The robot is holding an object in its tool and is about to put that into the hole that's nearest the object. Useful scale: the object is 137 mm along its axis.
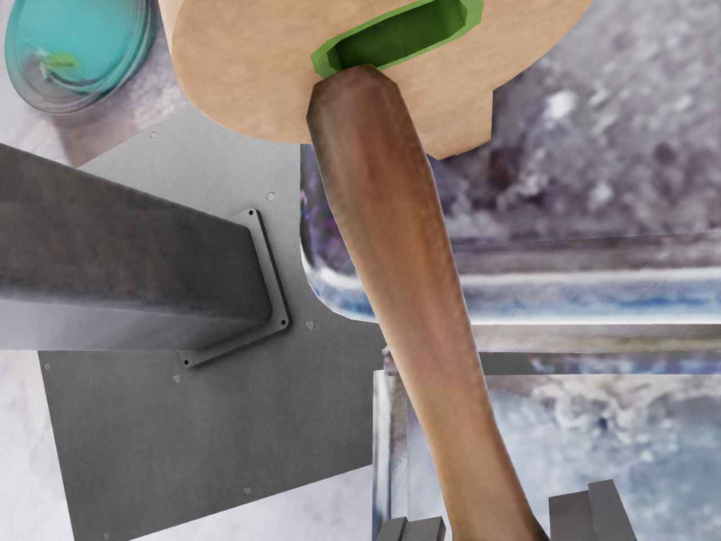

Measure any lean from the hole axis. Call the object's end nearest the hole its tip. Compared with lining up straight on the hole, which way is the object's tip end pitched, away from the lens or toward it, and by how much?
Toward the lens, 16°
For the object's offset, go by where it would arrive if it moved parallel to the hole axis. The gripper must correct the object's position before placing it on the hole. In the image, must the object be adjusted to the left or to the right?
To the right
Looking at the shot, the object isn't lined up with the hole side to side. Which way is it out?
Left
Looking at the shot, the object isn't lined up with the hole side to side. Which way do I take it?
Right
